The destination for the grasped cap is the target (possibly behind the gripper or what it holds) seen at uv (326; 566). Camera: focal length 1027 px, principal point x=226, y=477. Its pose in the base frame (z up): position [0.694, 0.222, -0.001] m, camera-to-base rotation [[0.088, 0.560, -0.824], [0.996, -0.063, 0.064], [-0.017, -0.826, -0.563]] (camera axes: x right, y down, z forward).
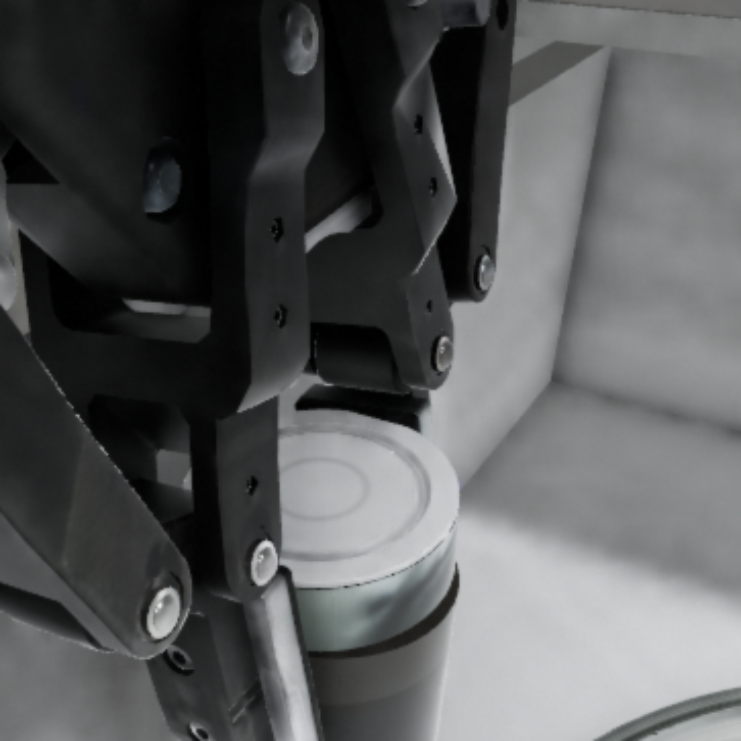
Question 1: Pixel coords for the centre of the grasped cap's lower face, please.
x=320, y=552
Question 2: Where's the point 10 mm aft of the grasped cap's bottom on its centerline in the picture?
x=318, y=502
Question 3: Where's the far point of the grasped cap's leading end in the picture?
x=324, y=472
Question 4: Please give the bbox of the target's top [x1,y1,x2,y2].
[196, 491, 458, 658]
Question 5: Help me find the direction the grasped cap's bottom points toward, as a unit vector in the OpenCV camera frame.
[0.08, 0.79, 0.61]
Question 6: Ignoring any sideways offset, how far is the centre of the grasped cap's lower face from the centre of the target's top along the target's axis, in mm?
2 mm
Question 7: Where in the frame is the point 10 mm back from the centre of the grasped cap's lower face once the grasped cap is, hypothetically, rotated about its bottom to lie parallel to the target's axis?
x=323, y=499
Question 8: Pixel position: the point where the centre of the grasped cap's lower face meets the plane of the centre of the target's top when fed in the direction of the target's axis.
x=320, y=564
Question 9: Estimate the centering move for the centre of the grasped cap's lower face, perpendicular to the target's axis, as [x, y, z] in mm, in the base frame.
[0.4, 0.9, 0.0]
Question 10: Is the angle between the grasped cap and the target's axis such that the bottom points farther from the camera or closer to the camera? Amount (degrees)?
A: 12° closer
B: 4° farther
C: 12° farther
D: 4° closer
B
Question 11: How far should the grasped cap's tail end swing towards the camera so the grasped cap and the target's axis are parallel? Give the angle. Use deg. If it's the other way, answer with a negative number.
-4
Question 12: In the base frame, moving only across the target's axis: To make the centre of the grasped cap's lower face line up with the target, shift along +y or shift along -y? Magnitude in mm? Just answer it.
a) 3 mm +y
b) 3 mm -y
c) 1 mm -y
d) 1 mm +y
d
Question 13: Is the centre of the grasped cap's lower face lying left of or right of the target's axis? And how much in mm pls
1 mm left
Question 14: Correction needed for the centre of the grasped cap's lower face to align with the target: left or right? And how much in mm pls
1 mm right
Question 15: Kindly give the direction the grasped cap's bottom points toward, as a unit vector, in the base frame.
[-0.05, 0.07, -1.00]
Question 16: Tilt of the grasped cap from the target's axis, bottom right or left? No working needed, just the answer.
Right
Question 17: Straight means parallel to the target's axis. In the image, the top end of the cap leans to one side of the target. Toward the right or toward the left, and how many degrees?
Toward the left, 3°
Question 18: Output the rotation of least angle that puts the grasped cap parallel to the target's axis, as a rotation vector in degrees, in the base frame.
[-4, -3, 0]
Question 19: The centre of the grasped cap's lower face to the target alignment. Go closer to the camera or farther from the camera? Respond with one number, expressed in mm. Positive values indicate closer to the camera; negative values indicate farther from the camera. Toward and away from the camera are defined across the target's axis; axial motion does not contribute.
0
